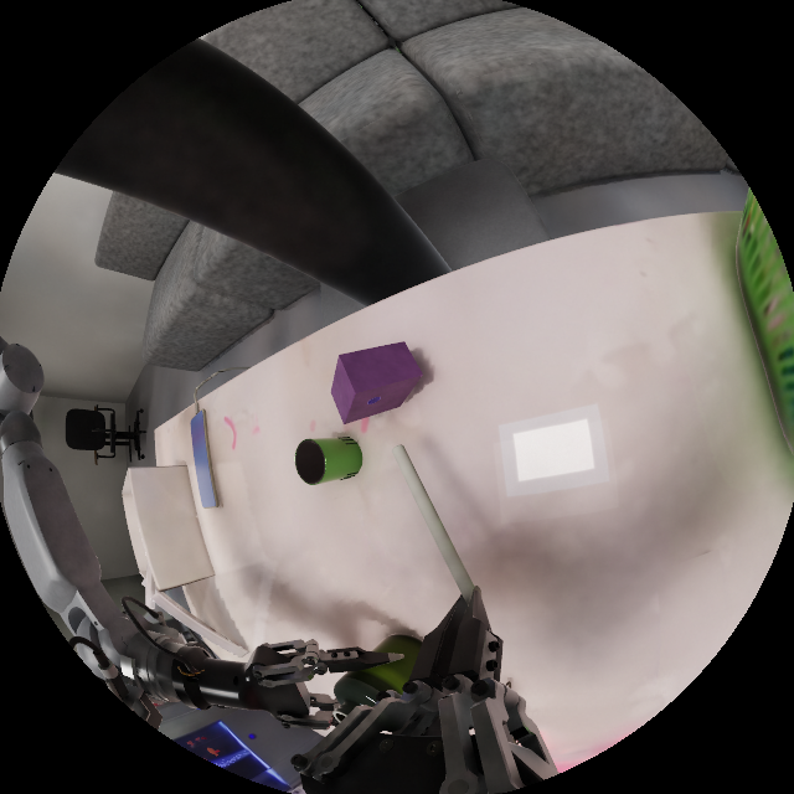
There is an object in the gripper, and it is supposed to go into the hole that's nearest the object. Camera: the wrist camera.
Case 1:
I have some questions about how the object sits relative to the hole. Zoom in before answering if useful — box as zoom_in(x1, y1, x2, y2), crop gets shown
zoom_in(310, 330, 460, 480)
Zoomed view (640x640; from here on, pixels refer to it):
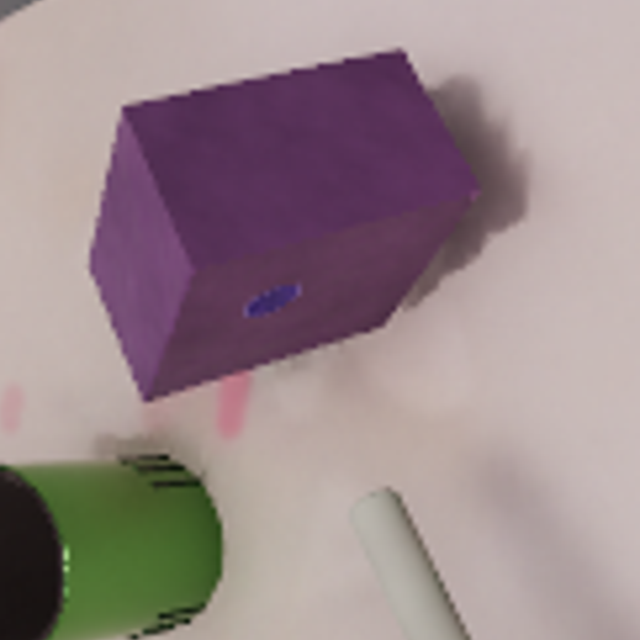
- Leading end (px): (372, 502)
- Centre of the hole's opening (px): (272, 300)
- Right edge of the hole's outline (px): (299, 288)
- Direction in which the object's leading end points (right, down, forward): [-0.40, -0.77, 0.49]
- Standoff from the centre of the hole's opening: 34.2 mm
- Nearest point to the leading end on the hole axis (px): (368, 505)
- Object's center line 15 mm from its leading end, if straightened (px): (417, 597)
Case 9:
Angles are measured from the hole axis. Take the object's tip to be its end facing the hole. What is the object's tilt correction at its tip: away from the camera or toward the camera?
The tip needs 11.0° toward the camera.
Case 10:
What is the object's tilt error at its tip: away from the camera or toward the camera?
The tip is off by 11.0° away from the camera.
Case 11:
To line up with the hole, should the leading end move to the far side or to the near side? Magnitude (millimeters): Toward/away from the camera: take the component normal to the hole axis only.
Unclear from this view: somewhere between 0.0 mm and 10.0 mm to the far side. I'd look again from closer, or from another side.
